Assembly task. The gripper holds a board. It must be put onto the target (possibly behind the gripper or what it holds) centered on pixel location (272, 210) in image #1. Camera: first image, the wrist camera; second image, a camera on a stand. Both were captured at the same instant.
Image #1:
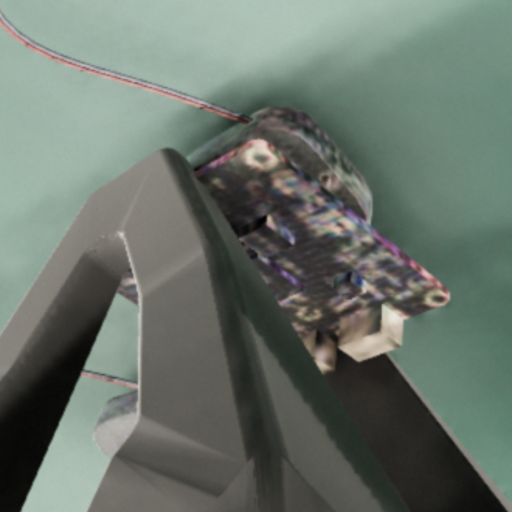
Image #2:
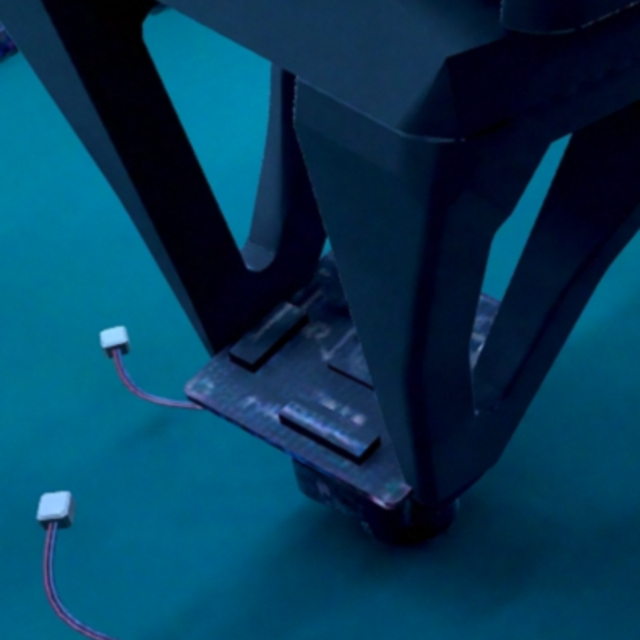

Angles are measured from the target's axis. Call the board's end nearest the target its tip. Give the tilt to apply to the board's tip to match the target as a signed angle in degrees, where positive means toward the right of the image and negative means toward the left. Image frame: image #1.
+5°
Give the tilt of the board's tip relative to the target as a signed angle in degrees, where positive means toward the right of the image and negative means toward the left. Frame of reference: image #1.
-5°
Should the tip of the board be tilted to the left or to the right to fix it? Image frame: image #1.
The tip should be tilted to the right.
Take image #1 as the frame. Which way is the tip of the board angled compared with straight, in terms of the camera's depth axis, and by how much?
Toward the camera, 12°
